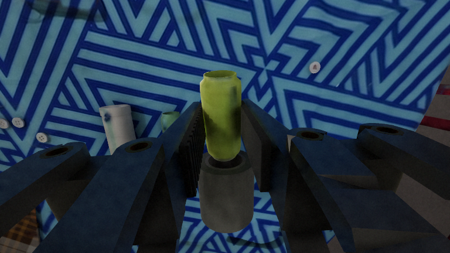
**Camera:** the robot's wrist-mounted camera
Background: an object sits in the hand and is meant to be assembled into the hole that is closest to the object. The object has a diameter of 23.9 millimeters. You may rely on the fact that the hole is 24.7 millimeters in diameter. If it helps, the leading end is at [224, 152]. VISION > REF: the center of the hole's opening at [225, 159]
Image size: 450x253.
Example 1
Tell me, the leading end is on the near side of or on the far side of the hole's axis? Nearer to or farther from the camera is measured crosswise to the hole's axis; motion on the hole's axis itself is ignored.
far side
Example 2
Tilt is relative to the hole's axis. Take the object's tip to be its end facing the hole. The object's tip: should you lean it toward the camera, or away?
toward
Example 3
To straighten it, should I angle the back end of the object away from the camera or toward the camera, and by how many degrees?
Away from the camera, 15 degrees
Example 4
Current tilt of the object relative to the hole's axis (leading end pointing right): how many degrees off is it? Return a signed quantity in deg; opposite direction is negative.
1
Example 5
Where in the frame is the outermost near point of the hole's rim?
[225, 168]
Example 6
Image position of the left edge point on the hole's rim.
[208, 160]
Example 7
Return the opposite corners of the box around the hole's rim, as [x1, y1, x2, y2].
[208, 152, 242, 168]
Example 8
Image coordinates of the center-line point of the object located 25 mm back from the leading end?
[222, 122]
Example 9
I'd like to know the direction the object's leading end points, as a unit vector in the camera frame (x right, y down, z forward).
[0.04, 0.86, 0.51]
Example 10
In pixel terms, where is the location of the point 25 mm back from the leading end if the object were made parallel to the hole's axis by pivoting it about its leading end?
[223, 119]
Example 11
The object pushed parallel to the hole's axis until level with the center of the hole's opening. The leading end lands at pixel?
[224, 158]
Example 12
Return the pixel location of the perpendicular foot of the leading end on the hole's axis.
[225, 154]
